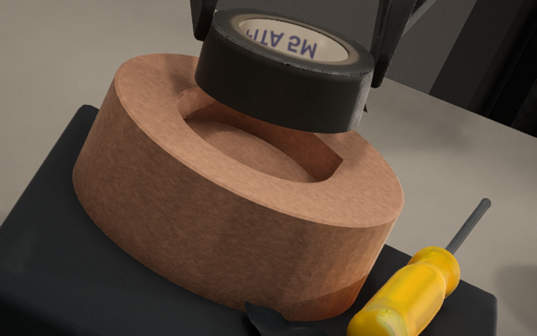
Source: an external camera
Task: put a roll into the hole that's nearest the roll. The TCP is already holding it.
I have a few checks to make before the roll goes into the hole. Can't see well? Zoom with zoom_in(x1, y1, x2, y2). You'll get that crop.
zoom_in(100, 0, 420, 320)
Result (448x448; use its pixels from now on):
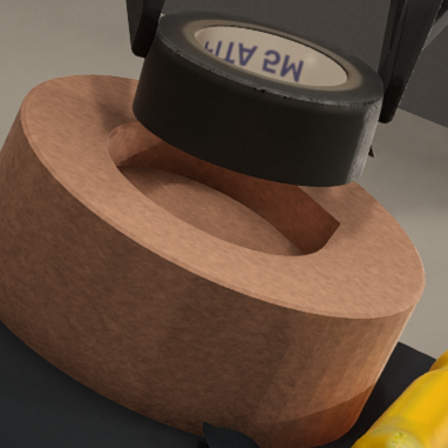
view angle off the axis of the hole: 68.6 degrees
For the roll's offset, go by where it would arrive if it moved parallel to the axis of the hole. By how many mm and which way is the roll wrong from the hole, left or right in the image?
0.8 mm right
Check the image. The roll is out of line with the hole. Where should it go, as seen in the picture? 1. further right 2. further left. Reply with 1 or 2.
2
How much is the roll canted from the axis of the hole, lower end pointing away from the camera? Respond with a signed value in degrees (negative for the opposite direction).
-3.1
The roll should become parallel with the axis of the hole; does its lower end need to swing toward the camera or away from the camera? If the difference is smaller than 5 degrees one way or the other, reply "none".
none
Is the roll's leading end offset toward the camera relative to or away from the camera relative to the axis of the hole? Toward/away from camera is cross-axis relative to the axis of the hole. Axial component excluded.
away
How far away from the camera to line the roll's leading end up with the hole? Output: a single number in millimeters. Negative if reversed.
-2.8
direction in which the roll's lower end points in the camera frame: [-0.27, 0.91, 0.32]
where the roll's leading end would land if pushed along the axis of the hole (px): (232, 186)
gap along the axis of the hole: 11.7 mm
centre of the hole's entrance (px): (226, 189)
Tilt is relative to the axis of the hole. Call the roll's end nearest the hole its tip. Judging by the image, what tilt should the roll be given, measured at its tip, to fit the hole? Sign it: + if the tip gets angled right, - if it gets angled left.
-9.1°
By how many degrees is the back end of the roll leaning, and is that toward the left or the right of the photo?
9.1°, toward the left.
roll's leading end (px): (256, 138)
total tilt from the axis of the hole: 9.6 degrees
